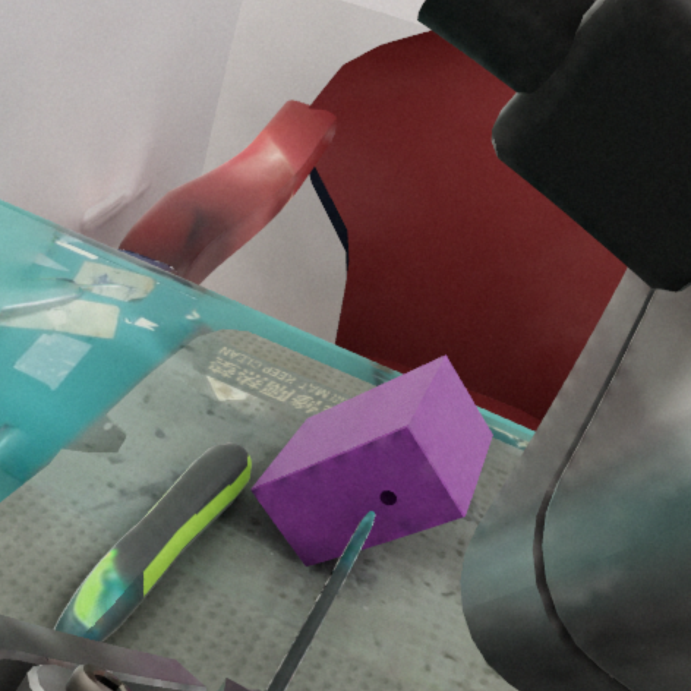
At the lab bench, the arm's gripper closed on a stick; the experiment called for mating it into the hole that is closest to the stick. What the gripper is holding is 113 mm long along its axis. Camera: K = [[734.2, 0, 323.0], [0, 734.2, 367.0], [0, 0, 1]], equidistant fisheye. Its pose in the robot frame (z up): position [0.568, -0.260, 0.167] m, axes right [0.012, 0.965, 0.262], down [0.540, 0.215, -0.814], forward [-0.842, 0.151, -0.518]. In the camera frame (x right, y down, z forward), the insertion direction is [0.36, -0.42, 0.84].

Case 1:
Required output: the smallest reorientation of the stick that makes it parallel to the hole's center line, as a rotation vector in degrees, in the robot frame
[-4, -10, 0]
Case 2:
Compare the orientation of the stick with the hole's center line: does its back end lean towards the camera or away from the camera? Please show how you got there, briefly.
If it were straight, the stick would be seen about 41° from end-on
It's seen about 51° from end-on
Its back end leans 51 - 41 = 10° away from the camera, so its leading end points towards the camera
So: Away
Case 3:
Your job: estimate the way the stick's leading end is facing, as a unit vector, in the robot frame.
[-0.91, 0.38, 0.18]
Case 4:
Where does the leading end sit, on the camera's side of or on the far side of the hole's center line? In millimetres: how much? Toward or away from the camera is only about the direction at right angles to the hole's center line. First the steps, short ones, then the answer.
Leading end at [371, 513], hole at [388, 497]
Gap along the axis ≈ 6.5 mm
Pushed straight in, it lands at [379, 500]
Its miss has a component of 5.9 px away from the camera
Scale that way ≈ 2.83 px/mm
Offset = 5.9 / 2.83 = 2.1 mm
So: Far side, 2.1 mm
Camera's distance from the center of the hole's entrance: 20.1 cm
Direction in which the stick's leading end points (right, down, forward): [0.40, -0.55, 0.73]
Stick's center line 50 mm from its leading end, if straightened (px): [300, 643]
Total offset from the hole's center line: 2.9 mm
